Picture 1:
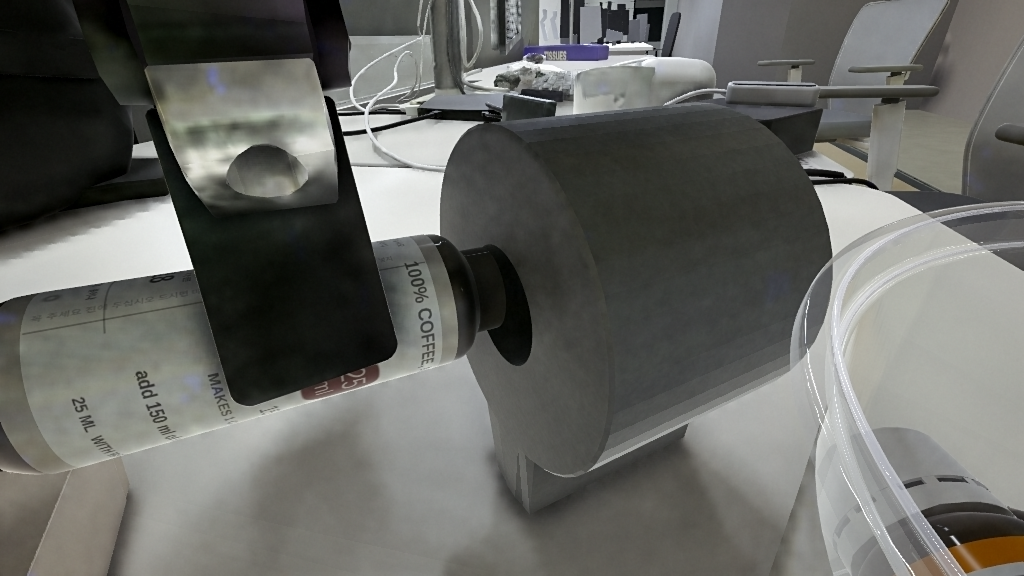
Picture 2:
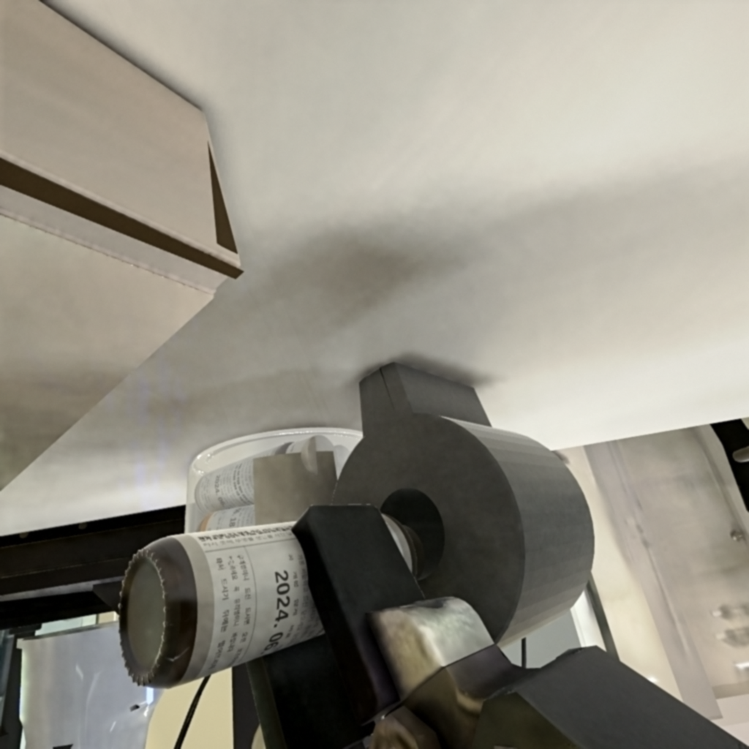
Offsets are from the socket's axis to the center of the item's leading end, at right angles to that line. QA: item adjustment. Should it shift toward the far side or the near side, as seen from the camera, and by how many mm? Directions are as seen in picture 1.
Far side, 3.6 mm
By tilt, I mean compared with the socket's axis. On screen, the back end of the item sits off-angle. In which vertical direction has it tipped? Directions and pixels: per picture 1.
Up
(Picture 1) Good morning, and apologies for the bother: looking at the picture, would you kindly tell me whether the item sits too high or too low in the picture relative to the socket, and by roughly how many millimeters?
Too high, by 4.2 mm
